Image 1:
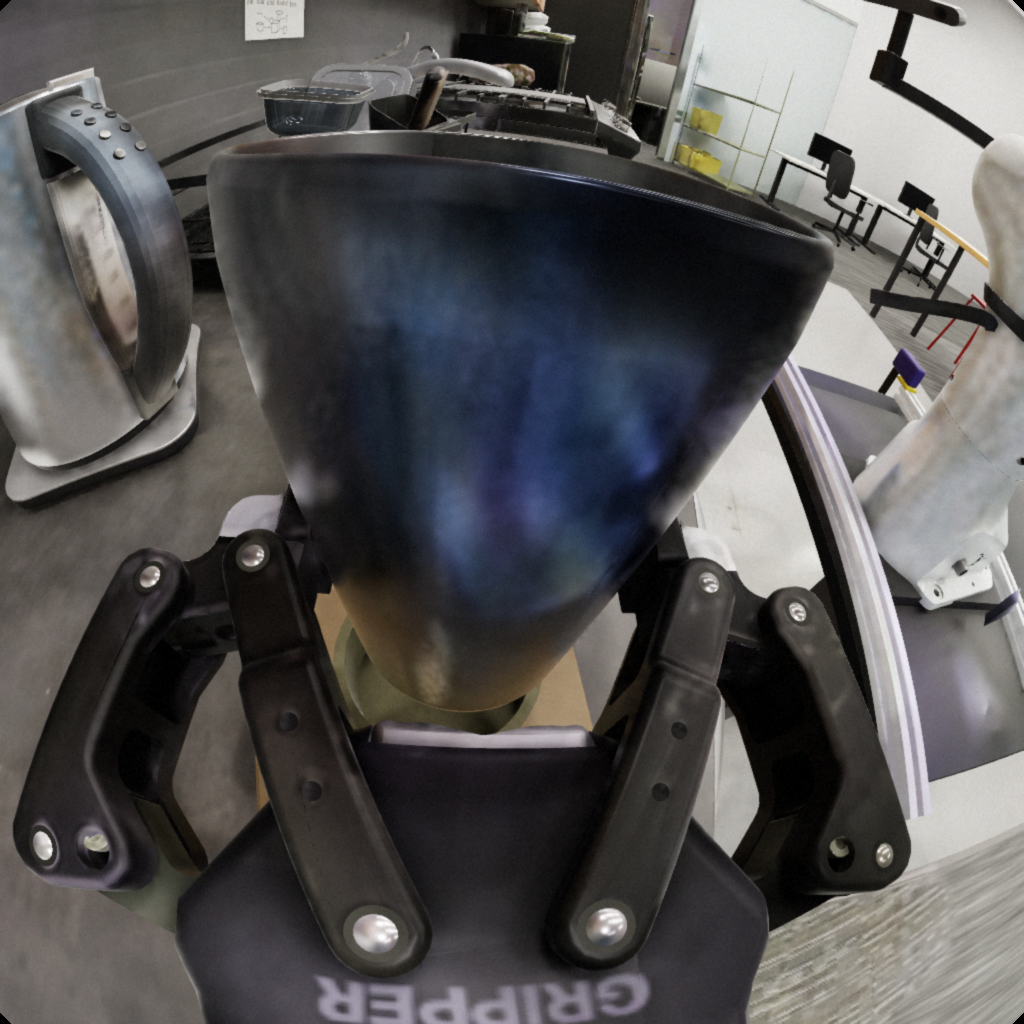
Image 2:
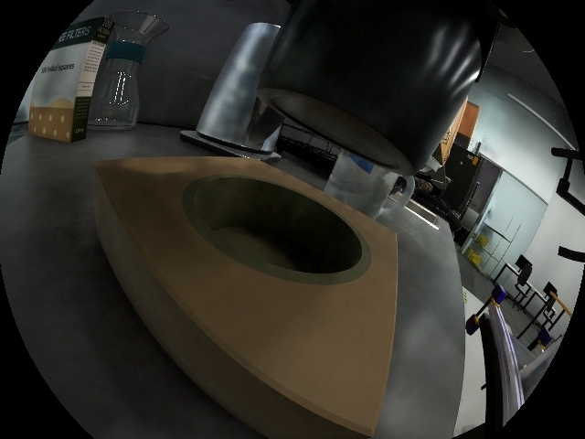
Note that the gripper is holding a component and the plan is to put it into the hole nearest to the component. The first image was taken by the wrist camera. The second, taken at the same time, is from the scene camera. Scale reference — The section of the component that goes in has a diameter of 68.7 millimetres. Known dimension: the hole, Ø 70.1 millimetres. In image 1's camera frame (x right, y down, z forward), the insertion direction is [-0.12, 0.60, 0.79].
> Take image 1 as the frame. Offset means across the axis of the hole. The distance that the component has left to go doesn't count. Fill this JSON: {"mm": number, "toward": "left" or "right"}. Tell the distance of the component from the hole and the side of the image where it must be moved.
{"mm": 7.9, "toward": "left"}

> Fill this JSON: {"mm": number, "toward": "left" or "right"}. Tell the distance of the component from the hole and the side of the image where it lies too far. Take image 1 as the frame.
{"mm": 7.9, "toward": "right"}

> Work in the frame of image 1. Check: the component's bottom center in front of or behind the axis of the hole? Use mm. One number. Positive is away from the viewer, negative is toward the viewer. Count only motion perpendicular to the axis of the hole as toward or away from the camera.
-1.2

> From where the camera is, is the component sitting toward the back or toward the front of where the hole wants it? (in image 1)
front

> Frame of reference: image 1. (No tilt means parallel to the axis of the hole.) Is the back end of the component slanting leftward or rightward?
It slants rightward.

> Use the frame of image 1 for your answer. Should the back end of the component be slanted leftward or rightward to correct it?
It should be slanted leftward.

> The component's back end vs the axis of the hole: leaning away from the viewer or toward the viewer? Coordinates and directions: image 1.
Away

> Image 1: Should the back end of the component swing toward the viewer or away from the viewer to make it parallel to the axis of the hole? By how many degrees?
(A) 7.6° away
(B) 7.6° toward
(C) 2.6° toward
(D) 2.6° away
B

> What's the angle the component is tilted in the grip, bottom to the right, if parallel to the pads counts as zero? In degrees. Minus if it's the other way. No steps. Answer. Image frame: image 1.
-0.4

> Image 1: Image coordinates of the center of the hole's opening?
(437, 659)

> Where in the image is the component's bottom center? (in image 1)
(461, 623)

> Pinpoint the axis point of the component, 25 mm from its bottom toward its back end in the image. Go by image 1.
(467, 574)

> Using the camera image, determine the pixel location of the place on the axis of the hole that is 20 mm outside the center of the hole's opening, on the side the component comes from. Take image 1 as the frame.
(436, 638)

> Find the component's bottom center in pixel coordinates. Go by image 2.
(334, 133)

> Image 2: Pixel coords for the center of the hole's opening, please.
(283, 212)

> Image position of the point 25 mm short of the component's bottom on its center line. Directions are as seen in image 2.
(365, 76)

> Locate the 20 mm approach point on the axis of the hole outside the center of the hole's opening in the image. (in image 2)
(301, 165)

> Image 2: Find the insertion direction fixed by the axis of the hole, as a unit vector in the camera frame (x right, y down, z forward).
[-0.35, 0.85, 0.39]

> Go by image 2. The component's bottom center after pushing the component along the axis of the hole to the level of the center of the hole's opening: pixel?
(296, 222)

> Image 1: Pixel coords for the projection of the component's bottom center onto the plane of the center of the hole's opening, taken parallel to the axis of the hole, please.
(459, 662)

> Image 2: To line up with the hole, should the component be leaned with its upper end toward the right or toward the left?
Its upper end should be leaned toward the left.

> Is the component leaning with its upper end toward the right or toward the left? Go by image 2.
Its upper end is leaning toward the right.
